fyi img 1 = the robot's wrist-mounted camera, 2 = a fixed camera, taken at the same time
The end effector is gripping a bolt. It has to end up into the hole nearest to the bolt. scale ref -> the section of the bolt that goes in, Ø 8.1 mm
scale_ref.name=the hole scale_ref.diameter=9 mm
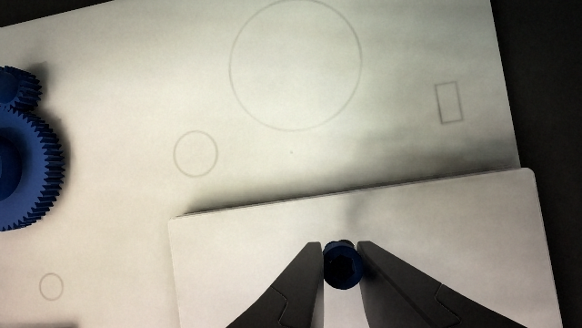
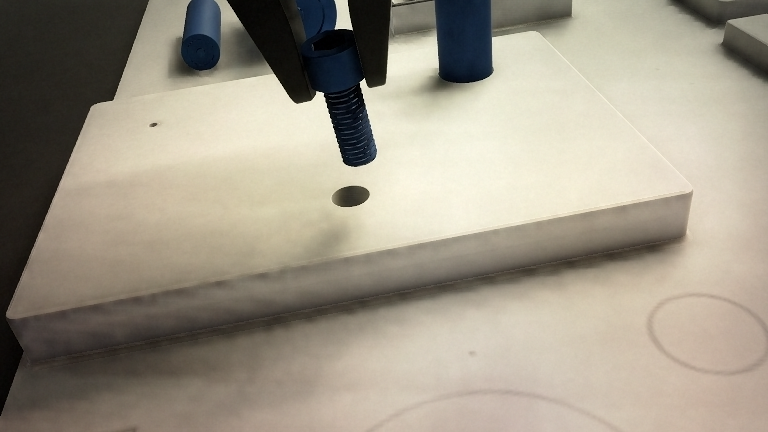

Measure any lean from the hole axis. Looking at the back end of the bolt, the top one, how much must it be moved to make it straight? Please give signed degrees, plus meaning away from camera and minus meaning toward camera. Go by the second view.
+3.1°
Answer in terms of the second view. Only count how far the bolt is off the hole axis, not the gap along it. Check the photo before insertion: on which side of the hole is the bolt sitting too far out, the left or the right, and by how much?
The right, 4 mm
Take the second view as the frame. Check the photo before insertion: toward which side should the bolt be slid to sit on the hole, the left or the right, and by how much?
The left, 4 mm
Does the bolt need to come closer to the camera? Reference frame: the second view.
No.
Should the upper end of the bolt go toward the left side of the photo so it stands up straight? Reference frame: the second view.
No
